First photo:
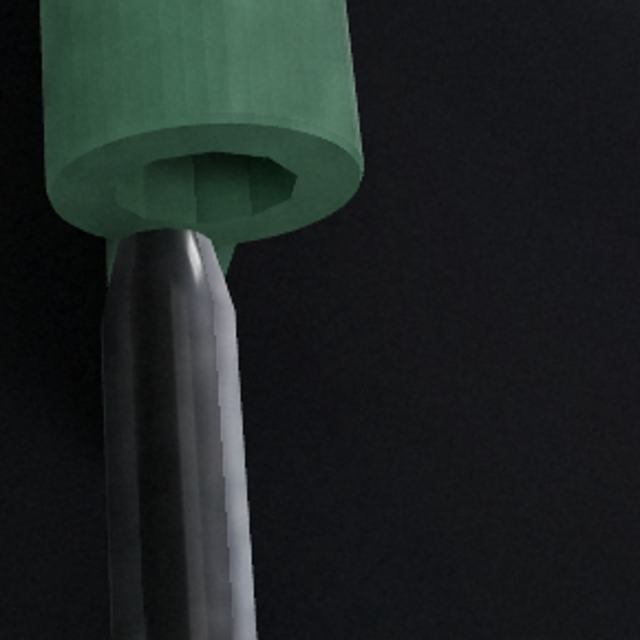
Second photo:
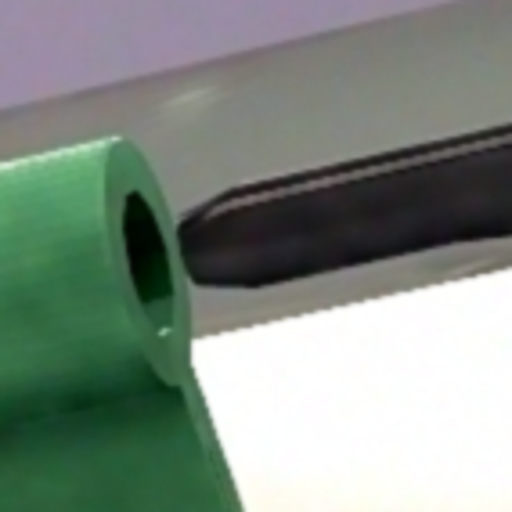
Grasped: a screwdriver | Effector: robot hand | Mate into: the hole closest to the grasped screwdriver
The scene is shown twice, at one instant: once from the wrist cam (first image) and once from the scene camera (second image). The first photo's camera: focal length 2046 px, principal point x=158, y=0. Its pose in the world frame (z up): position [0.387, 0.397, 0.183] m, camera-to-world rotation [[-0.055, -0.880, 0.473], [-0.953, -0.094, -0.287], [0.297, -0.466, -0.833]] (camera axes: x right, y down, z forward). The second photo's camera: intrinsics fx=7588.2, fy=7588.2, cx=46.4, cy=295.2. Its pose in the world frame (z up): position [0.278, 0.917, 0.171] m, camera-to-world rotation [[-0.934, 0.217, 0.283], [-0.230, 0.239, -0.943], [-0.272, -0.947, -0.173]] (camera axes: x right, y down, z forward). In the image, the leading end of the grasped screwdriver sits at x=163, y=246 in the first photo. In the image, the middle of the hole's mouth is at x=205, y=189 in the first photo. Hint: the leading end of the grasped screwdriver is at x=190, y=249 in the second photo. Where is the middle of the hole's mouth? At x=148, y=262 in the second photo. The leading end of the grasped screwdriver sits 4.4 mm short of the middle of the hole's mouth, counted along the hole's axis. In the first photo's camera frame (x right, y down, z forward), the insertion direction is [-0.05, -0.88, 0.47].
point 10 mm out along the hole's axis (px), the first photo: x=216, y=339
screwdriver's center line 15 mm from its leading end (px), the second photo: x=372, y=207
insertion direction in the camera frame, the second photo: [-0.93, 0.22, 0.28]
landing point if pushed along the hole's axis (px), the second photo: x=136, y=261
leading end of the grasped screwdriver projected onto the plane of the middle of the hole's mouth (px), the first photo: x=159, y=180
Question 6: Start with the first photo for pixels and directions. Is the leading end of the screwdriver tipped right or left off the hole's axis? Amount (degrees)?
0 degrees
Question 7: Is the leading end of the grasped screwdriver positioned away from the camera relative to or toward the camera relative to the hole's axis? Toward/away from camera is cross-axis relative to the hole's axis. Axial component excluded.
toward
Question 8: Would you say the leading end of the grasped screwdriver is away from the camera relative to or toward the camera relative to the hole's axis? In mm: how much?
toward, 2.0 mm
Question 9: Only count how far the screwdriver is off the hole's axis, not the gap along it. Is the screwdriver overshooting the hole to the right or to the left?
left
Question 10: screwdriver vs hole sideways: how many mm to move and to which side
2.9 mm, right
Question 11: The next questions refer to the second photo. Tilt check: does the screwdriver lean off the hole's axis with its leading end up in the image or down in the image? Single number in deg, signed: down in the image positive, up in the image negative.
0
